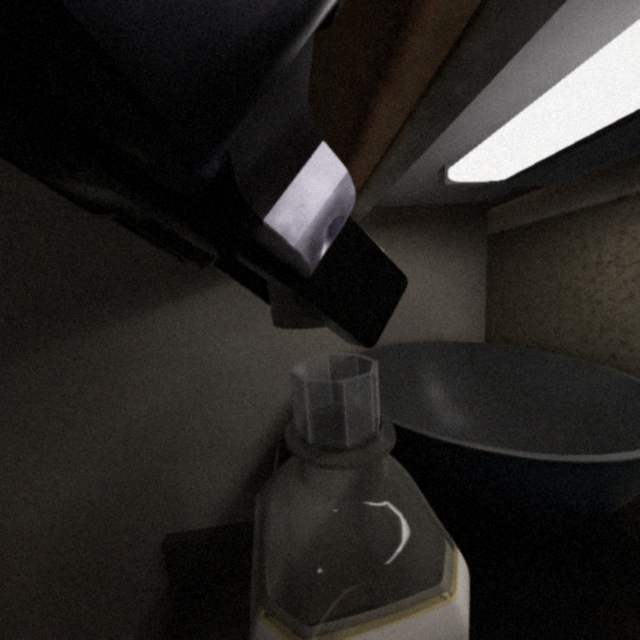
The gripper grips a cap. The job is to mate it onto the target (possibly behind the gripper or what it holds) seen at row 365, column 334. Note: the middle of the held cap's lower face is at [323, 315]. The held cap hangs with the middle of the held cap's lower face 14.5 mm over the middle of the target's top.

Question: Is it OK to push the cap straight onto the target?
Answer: No. Swing the cap's top 4.5° right and 5.3° away from the camera, pivoting on its leading end. Shift the cap 2.4 mm right and 5.8 mm toward the camera. Then guide it straight on.
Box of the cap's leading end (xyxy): [273, 304, 374, 330]
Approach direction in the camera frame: [0.07, 0.99, 0.14]
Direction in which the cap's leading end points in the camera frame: [0.15, 0.96, 0.22]
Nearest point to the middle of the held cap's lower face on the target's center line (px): [331, 317]
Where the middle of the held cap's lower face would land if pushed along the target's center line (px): [326, 359]
